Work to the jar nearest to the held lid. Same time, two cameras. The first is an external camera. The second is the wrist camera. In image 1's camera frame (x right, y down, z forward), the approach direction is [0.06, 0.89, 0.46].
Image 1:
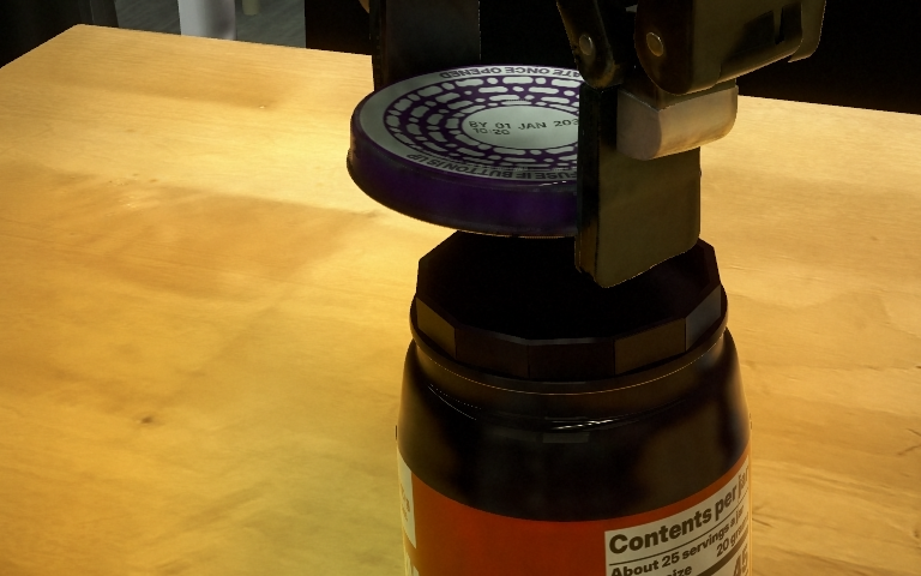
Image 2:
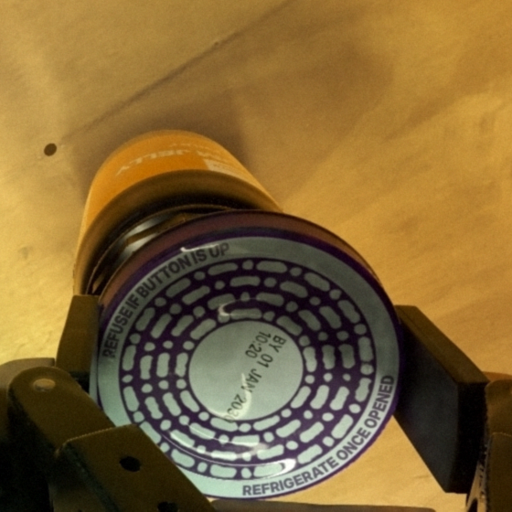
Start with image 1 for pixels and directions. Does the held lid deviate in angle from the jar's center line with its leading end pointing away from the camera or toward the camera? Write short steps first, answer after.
Leading end at (523, 167)
10 mm back along its center line: (525, 117)
If it were straight, that would be at (521, 118)
The difference has a component of 0.8 px away from the camera
At about 2.05 px/mm, that's 0.8 / 2.05 = 0.4 mm
Its rear end leans asin(0.4 / 10) = 2° that way, so its leading end points toward the camera
Answer: Toward

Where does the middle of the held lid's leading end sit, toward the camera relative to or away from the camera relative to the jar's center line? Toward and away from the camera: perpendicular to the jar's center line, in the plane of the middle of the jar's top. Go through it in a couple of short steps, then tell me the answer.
Image 1: leading end at (523, 167), jar at (566, 270)
Image 2: leading end at (239, 350), jar at (203, 332)
Let g be the gap along the axis, d the offset away from image 1's camera, and s the offset to the right in image 1
s ≈ -7.3 mm
In image 1 it looks 19.8 mm out along the axis: 0.89 g + 0.45 d = 19.8
In image 2 it looks 6.5 mm across the axis (right is positive): 0.63 d - 0.78 s = 6.5
Solving: g = 21.6 mm, d = 1.3 mm
Answer: Away
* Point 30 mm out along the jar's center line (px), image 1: (560, 127)
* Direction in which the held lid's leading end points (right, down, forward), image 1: [-0.03, 0.90, 0.43]
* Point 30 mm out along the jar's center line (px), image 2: (221, 392)
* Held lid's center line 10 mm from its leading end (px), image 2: (247, 376)
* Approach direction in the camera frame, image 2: [0.01, -0.21, 0.98]
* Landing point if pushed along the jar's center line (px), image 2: (224, 312)
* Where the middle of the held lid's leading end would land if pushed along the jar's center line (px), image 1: (528, 269)

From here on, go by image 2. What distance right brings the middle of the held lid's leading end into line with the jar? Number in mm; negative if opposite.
-6.6

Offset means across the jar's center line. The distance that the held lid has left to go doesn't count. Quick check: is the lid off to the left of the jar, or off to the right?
It's off to the right.
